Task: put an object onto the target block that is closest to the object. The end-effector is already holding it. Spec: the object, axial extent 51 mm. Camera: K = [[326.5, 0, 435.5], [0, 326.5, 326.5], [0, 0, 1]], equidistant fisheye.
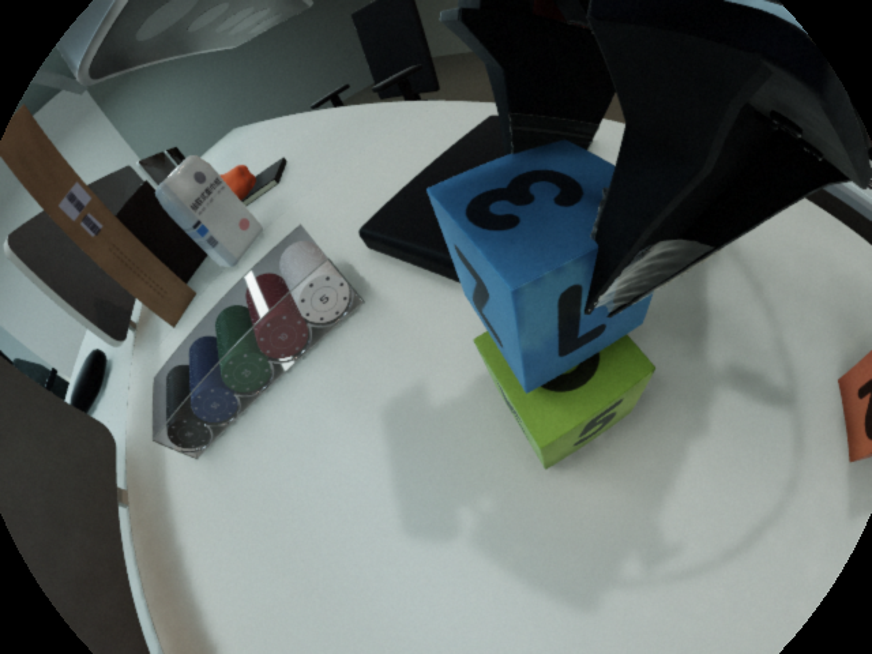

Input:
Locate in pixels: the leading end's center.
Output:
[551, 308]
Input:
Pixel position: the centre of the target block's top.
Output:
[562, 353]
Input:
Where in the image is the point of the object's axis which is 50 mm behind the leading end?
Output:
[544, 190]
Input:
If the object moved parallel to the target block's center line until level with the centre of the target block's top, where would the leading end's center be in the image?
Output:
[551, 317]
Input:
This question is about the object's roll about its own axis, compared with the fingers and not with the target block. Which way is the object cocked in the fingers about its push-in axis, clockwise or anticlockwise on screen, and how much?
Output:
anticlockwise, 8.6°
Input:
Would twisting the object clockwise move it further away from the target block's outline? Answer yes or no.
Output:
Yes
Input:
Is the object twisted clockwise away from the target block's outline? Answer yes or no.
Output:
Yes
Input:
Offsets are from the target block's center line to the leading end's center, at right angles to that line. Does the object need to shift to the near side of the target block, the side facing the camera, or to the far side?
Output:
near
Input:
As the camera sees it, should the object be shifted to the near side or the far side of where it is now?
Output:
the near side
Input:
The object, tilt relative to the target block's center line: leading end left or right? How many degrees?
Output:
Left, 2.9°
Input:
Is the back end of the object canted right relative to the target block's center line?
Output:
Yes
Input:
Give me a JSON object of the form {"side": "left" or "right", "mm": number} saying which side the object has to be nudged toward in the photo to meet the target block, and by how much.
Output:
{"side": "right", "mm": 3.0}
